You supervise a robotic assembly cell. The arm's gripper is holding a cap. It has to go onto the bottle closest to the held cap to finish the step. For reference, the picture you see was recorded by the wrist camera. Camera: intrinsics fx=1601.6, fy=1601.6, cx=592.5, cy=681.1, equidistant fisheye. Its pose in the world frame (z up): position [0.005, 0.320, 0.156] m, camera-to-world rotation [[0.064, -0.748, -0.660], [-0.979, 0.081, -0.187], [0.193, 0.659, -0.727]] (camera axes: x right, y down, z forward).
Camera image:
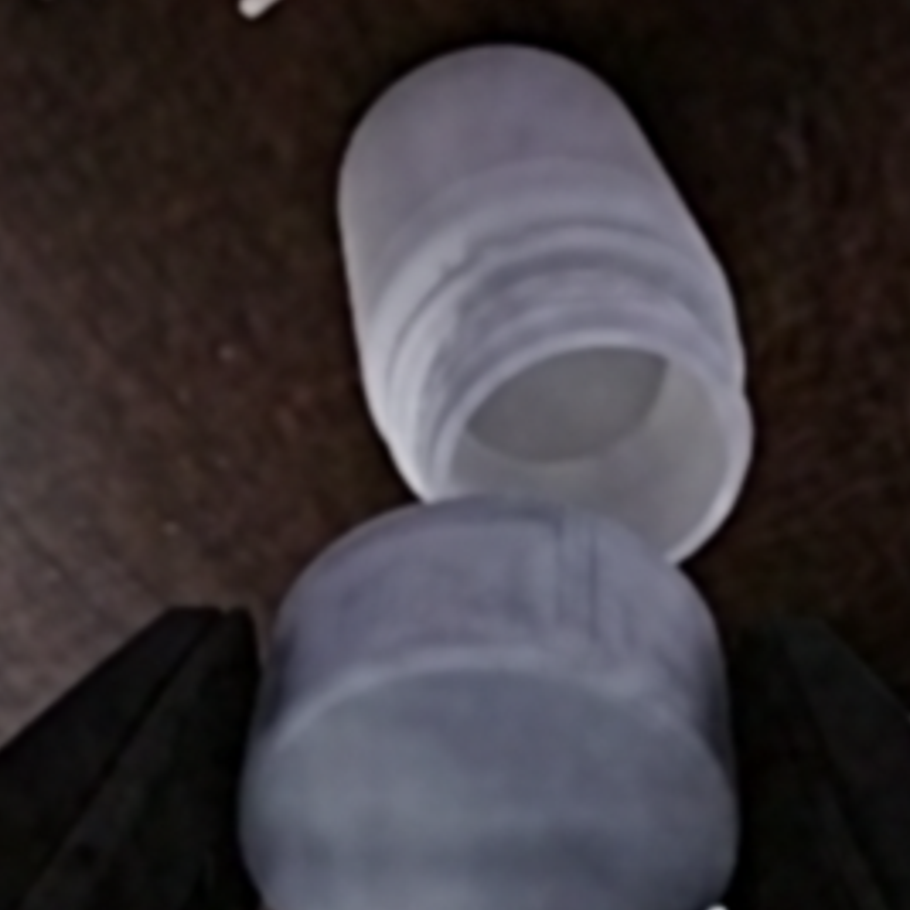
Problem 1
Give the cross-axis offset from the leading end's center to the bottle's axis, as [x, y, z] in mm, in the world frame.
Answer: [-0.5, -11.2, 0.0]
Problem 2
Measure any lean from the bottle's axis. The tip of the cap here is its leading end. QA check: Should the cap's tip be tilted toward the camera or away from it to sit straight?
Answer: The tip should be tilted 6° toward the camera.
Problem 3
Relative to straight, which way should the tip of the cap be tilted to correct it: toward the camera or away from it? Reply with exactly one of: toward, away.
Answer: toward
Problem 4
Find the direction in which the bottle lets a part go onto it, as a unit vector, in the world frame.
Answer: [0.00, 0.00, -1.00]
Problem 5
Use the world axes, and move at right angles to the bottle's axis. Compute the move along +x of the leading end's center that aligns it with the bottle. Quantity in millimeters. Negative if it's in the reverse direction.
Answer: -0.5
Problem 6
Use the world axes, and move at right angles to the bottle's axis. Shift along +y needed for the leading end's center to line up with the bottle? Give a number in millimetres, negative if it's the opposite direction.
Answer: -11.2
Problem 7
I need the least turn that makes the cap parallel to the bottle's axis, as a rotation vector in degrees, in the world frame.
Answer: [11, -3, 0]
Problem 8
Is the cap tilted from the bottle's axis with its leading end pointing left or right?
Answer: right
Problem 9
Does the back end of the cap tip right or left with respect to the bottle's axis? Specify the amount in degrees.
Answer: left, 9°
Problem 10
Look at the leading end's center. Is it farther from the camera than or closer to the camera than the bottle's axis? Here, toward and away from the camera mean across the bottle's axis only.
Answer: closer
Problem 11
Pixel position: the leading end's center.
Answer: (495, 687)
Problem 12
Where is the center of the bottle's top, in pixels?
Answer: (592, 471)
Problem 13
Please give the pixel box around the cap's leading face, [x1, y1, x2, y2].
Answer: [269, 491, 725, 852]
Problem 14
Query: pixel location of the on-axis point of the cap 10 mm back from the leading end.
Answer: (489, 792)
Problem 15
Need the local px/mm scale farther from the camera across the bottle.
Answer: 10.4
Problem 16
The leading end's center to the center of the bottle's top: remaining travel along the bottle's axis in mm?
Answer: 24.4 mm
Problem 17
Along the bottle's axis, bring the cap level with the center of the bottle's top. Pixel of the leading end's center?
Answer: (448, 474)
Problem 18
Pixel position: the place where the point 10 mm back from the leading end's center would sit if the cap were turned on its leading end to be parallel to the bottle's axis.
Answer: (520, 798)
